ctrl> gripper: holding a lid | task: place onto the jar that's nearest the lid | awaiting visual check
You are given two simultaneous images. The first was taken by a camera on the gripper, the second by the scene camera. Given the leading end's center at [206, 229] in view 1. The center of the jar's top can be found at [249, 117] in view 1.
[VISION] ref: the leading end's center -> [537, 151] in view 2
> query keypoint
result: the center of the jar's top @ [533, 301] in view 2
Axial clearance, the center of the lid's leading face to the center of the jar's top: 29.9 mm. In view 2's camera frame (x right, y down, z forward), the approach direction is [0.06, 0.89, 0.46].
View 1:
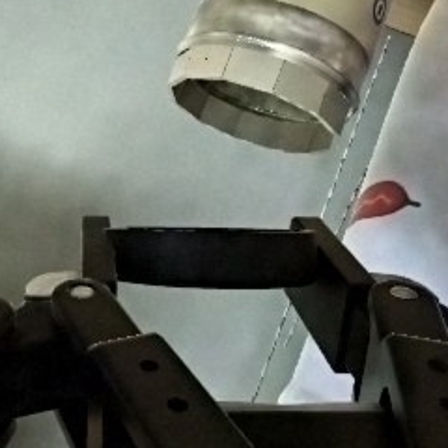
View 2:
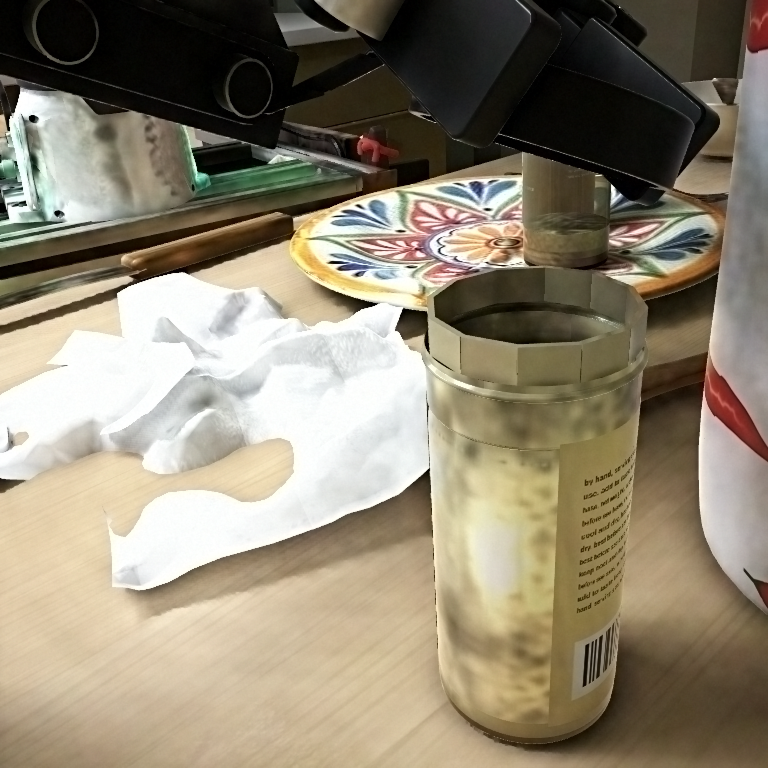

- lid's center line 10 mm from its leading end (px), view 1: [206, 270]
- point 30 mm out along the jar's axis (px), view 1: [206, 229]
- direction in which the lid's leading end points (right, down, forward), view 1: [0.01, -1.00, 0.07]
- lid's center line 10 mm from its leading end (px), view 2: [555, 96]
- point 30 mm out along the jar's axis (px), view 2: [536, 150]
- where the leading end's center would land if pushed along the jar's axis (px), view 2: [534, 302]
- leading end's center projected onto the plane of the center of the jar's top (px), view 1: [249, 117]
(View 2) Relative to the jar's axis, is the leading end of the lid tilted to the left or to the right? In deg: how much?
18° left
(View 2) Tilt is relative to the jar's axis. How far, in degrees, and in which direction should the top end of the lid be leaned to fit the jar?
18° to the left
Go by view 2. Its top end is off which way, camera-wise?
Away from the camera.
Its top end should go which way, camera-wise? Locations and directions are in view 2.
Toward the camera.
